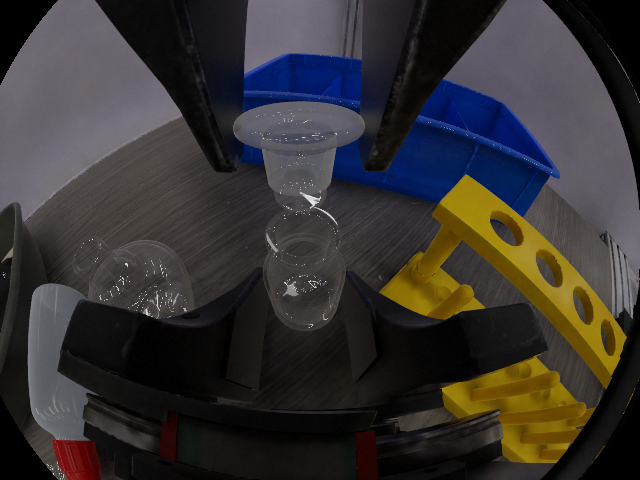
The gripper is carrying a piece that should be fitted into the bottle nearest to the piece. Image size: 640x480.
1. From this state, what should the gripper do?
Tilt the piece's top 9° to the near side, pivoting on its bottom. Move the piece 0.1 cm right. Then slide it straight in.
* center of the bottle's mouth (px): (302, 232)
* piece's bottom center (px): (299, 178)
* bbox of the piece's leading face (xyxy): [267, 164, 331, 196]
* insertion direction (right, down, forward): [-0.04, 0.59, 0.81]
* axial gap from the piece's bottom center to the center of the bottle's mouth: 2.9 cm
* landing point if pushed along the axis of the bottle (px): (301, 231)
